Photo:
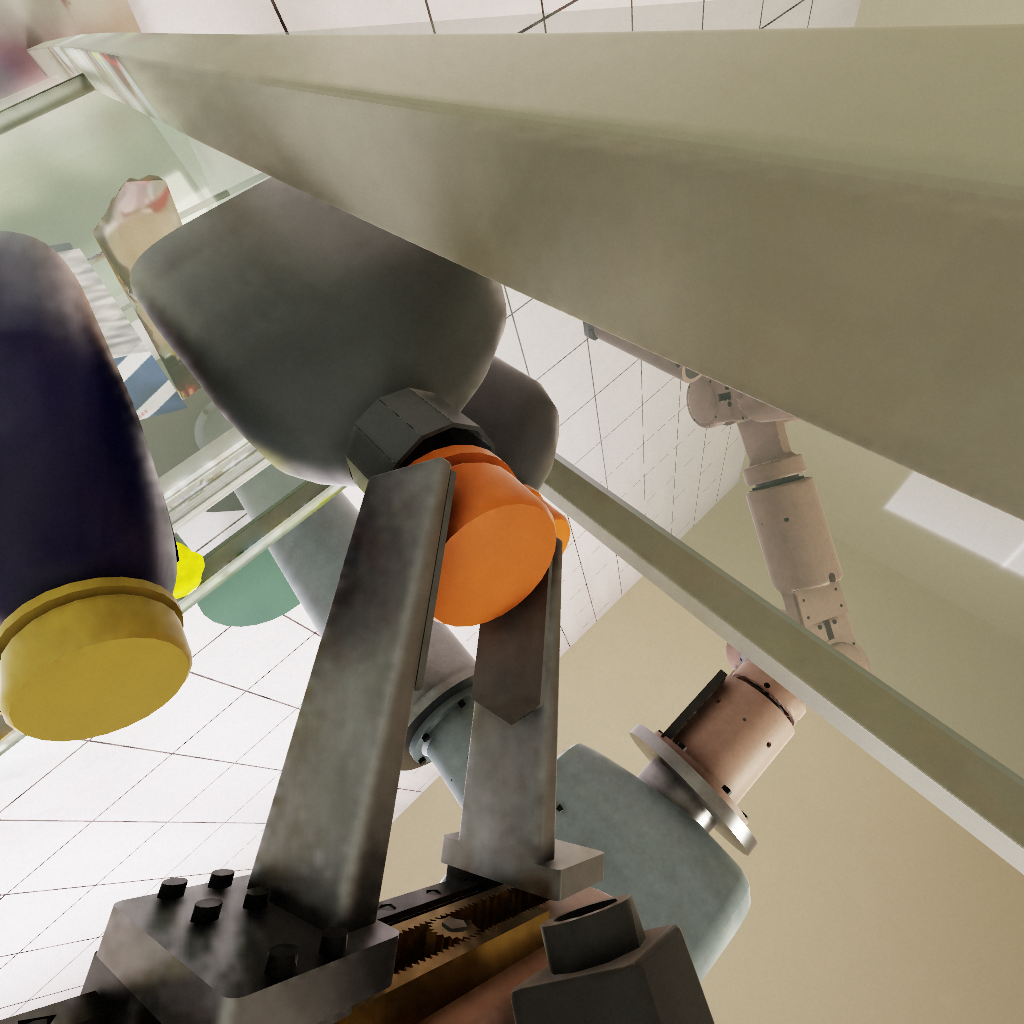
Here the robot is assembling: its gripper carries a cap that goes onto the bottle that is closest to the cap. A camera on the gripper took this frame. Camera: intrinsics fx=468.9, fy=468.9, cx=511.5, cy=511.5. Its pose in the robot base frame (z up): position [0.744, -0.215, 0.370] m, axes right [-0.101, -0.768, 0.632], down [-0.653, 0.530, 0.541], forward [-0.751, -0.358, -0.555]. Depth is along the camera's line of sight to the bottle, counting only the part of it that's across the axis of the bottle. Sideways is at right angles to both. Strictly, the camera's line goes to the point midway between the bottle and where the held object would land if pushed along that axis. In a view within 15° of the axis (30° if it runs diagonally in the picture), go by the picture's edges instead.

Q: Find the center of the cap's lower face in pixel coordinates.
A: (448, 513)
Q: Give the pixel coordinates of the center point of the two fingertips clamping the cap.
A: (475, 514)
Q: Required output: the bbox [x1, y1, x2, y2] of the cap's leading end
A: [374, 444, 511, 573]
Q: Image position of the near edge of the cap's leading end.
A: (402, 470)
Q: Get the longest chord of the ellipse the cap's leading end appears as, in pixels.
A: 152
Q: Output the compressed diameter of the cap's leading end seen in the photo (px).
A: 111
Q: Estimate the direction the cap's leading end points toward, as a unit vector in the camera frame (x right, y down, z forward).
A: [-0.53, -0.52, 0.67]
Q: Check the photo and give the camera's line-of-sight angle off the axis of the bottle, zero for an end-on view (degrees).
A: 48
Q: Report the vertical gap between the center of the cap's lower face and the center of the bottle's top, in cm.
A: 0.52
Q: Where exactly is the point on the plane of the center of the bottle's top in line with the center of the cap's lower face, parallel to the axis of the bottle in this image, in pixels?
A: (439, 503)
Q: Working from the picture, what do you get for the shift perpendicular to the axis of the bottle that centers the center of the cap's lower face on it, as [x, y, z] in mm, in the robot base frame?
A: [6.5, -3.7, 0.0]
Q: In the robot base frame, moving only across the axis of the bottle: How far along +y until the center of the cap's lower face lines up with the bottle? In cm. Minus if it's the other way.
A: -0.37
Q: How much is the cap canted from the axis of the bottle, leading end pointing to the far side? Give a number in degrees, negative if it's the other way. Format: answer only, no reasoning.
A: 8
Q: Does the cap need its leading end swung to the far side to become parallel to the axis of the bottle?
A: no
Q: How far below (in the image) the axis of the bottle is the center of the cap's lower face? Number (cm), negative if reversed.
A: 0.57
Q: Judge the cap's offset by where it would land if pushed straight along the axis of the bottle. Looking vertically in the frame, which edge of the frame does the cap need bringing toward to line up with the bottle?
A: The top edge
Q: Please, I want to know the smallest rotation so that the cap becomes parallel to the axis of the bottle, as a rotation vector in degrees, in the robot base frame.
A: [6, -6, 0]
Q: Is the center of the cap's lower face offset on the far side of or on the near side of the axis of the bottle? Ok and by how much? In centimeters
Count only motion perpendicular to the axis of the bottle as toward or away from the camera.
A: 0.48 cm to the far side
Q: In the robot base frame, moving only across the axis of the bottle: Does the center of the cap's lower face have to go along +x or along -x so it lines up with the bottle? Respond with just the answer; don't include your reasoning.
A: +x
